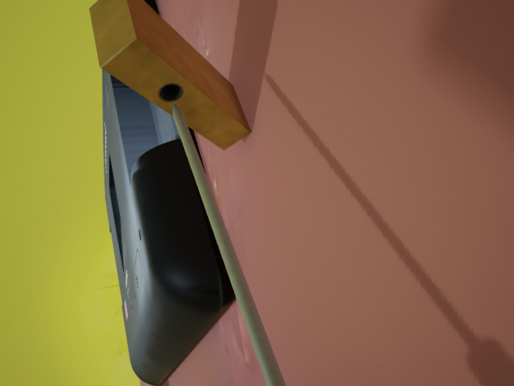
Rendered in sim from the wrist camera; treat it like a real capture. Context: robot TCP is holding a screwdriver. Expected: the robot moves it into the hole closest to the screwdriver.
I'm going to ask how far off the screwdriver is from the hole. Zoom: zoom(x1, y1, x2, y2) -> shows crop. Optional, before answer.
zoom(120, 70, 220, 170)
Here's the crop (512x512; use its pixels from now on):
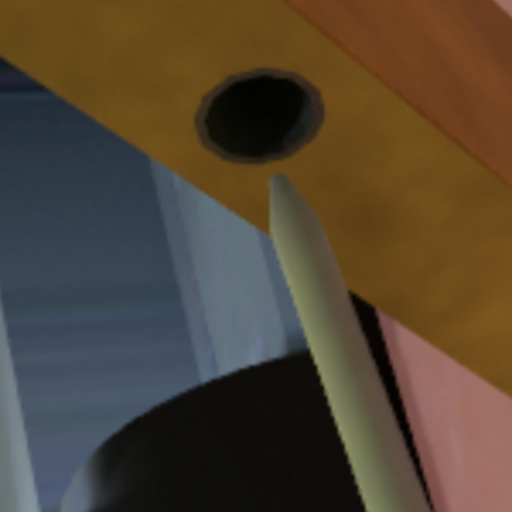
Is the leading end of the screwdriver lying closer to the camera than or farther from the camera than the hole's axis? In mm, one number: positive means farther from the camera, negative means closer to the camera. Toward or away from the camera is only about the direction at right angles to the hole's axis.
1.8
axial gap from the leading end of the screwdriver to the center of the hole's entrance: 5.6 mm
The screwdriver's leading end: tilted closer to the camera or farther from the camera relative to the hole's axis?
farther
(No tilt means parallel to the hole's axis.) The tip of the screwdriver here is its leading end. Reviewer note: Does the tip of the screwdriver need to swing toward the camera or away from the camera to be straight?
The tip needs to swing 13° toward the camera.
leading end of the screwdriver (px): [278, 181]
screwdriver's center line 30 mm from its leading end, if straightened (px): [362, 471]
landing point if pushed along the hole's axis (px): [264, 132]
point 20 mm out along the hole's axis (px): [313, 300]
